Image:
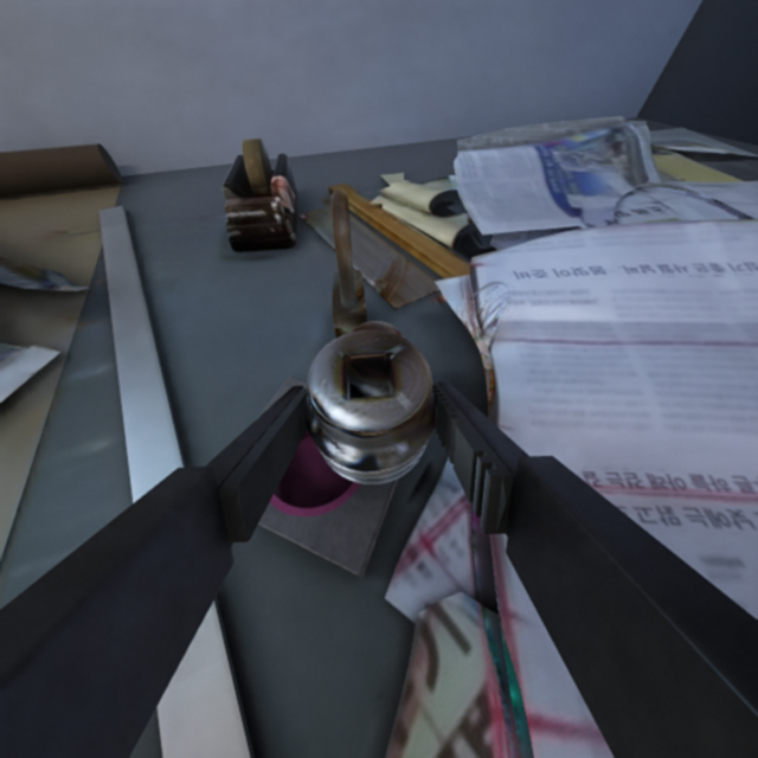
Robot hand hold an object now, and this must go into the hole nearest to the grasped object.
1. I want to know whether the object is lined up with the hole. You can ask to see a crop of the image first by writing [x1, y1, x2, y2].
[250, 310, 590, 650]
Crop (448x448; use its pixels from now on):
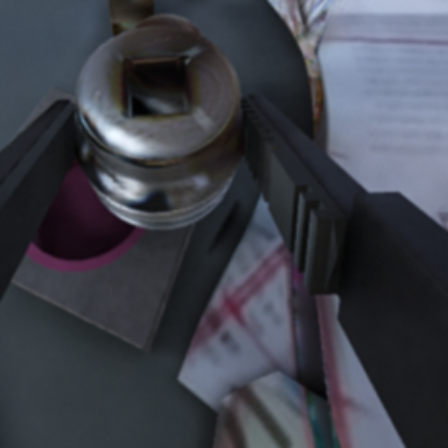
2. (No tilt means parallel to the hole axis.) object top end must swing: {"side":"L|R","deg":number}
{"side":"R","deg":2}
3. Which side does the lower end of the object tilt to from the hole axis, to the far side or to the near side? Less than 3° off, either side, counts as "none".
Far side
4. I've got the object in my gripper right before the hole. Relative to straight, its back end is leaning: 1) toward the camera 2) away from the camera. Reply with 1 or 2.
1
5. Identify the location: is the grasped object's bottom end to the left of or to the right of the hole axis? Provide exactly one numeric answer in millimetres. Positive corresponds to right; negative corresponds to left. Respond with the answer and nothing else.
27
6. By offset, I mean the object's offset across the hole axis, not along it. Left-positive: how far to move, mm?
27 mm
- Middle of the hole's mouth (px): [84, 191]
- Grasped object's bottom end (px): [161, 154]
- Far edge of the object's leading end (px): [142, 95]
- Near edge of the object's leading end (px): [185, 226]
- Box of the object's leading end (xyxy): [88, 93, 233, 230]
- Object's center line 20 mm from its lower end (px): [159, 124]
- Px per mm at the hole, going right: 3.0
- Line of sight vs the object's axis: 22°
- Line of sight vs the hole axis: 24°
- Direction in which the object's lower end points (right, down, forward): [0.00, 0.53, 0.85]
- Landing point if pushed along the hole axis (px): [162, 186]
